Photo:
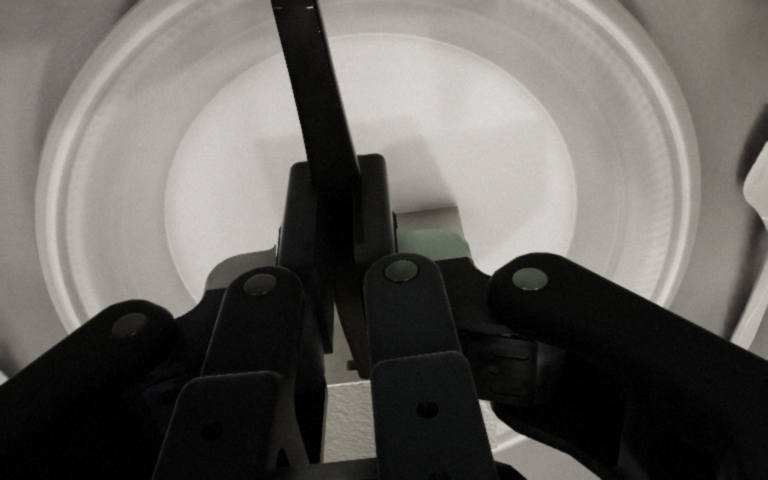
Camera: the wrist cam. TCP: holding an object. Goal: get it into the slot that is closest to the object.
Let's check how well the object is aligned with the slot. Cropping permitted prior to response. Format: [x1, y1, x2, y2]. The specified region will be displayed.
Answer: [310, 270, 470, 430]
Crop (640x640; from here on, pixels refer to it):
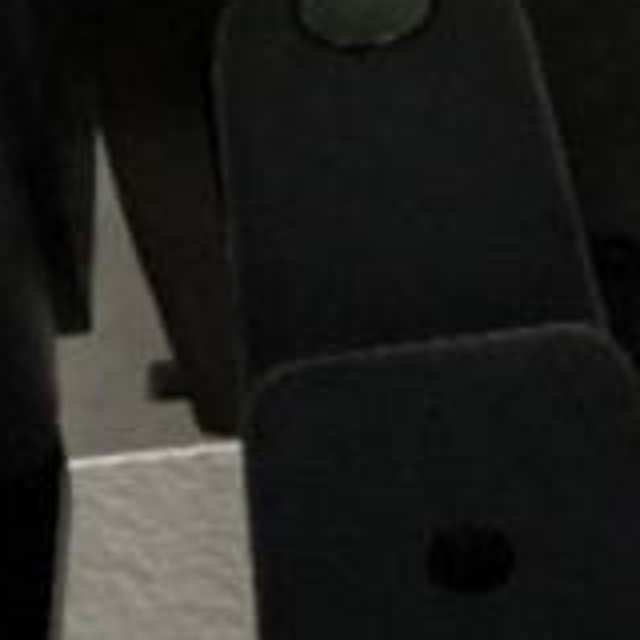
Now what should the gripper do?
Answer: Tilt the object's rear end 8° further from the camera, pivoting on its leading end. Turn it 10° anticlockwise, as seen from its rear end. Shift the object 1.1 mm to the left and 8.2 mm further from the camera. Then slide it straight in.
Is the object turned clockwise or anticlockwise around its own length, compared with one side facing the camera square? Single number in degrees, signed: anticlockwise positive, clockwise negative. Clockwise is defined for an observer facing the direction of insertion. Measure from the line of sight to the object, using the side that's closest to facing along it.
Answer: -19
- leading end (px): (259, 433)
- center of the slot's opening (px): (230, 374)
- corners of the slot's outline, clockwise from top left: (147, 362), (313, 344), (315, 386), (146, 405)
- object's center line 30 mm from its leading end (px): (194, 139)
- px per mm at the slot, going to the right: 14.5
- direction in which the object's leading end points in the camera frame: [0.12, 0.72, 0.69]
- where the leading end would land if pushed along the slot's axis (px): (264, 458)
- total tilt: 8°
